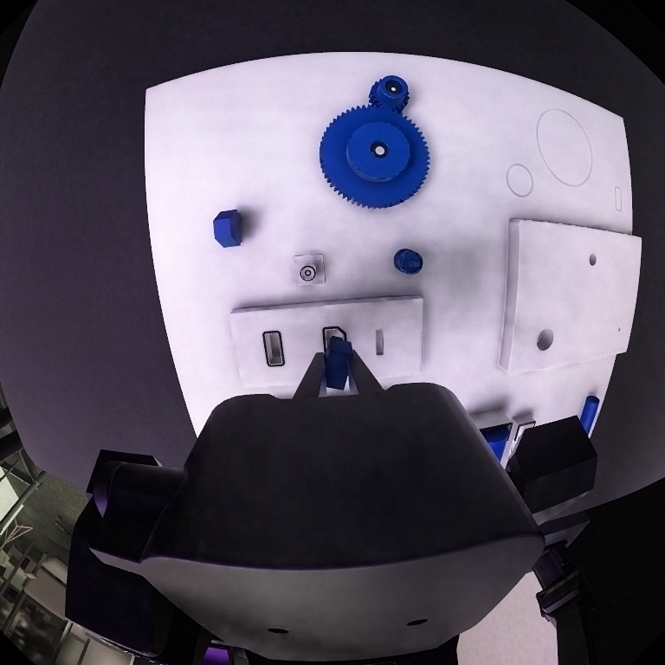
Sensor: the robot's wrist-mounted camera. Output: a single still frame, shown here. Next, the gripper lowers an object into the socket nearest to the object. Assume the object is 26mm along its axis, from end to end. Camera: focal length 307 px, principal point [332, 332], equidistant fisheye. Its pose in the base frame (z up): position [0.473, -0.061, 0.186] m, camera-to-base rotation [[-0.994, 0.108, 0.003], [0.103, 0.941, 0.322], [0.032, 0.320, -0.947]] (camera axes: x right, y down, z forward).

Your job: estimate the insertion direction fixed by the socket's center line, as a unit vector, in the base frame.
[0.00, 0.00, -1.00]

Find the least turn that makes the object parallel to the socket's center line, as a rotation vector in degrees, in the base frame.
[1, -1, 0]

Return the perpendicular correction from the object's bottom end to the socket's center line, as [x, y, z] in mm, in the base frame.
[-0.4, -0.9, 0.0]

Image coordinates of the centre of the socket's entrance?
[335, 344]

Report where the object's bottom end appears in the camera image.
[335, 350]

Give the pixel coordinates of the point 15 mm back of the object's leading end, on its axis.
[336, 361]

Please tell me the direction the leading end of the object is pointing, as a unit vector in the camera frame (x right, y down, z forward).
[-0.02, -0.34, 0.94]

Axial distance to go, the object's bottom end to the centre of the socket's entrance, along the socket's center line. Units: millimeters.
7 mm
